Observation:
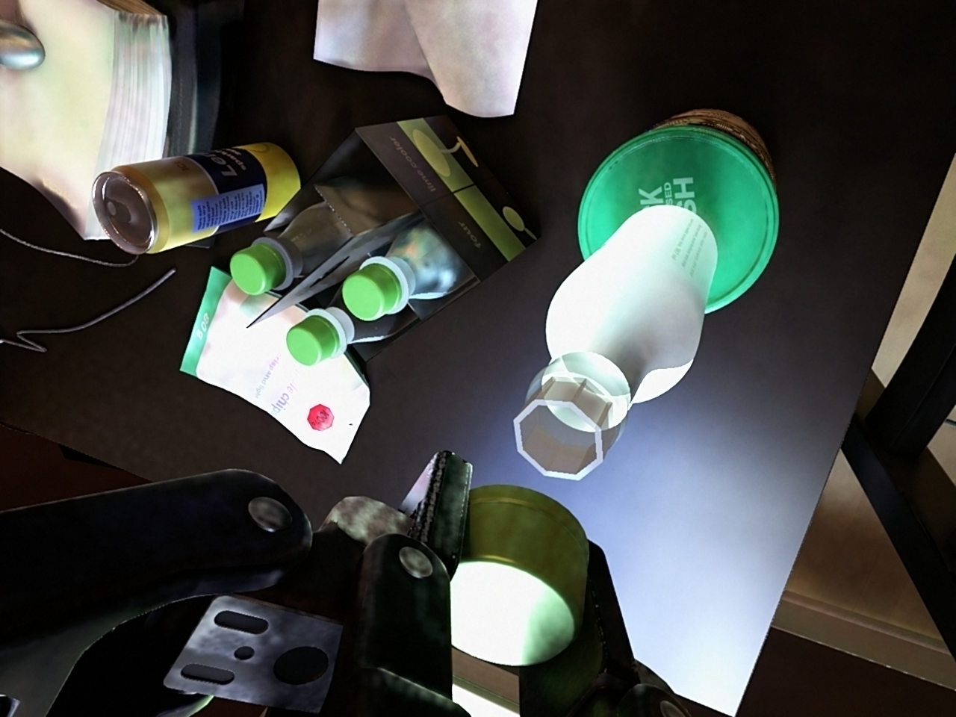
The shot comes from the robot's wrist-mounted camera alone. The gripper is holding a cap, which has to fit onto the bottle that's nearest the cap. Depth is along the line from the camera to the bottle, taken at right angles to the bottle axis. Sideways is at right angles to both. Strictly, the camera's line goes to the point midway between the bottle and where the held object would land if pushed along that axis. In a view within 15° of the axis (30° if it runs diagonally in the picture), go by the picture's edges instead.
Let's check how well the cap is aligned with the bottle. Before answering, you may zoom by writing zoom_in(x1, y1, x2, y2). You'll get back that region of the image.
zoom_in(440, 280, 780, 620)
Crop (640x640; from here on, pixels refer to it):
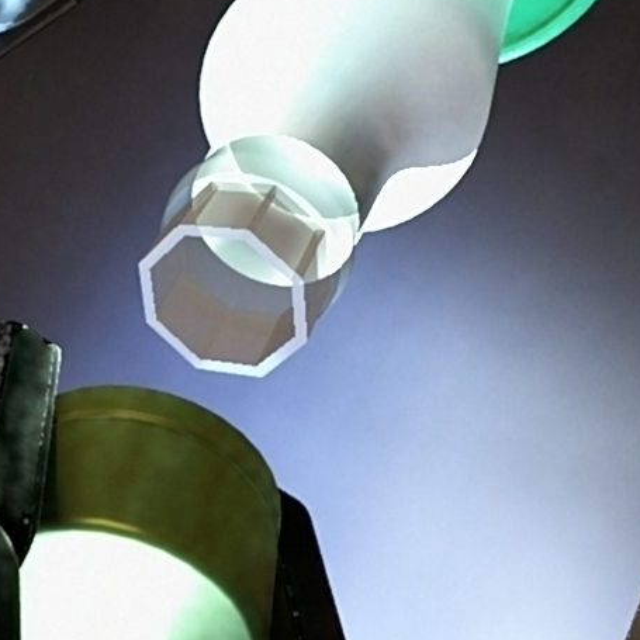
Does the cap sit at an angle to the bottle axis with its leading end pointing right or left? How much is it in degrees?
Left, 12°
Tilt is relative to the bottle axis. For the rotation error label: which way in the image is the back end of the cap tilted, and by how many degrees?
Right, 12°
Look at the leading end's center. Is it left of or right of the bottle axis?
Right
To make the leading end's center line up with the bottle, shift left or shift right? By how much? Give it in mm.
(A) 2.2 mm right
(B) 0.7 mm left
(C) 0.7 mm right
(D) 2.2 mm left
D
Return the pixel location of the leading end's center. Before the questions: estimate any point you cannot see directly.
(138, 490)
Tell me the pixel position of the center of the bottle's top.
(220, 302)
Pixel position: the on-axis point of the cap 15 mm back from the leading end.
(108, 622)
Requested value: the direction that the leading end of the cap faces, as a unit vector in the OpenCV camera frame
[0.22, -0.50, 0.84]
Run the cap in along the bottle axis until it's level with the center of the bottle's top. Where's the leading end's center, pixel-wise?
(237, 309)
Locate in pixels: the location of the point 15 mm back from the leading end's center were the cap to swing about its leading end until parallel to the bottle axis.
(75, 605)
